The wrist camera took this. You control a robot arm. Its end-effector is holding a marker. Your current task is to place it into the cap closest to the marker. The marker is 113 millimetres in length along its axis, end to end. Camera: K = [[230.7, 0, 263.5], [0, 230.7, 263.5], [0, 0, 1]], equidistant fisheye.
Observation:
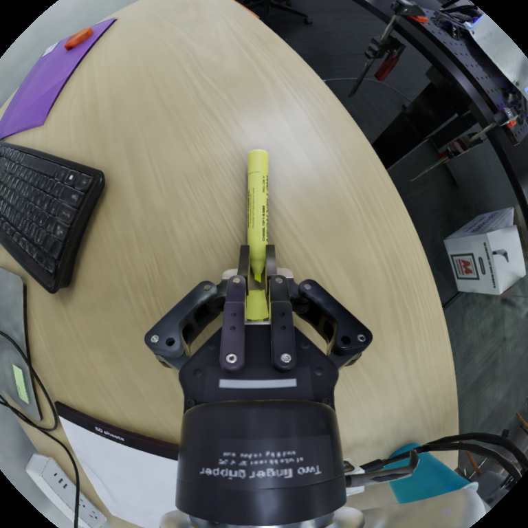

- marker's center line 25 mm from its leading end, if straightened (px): [257, 252]
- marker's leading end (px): [258, 282]
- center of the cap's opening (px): [255, 290]
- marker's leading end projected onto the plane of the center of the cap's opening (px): [259, 290]
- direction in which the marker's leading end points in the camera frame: [0.00, 1.00, 0.04]
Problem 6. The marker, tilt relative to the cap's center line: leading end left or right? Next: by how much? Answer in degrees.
3 degrees left
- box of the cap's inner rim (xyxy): [247, 289, 263, 291]
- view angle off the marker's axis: 83 degrees
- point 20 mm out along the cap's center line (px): [254, 266]
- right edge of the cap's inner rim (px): [263, 290]
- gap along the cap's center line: 6.7 mm
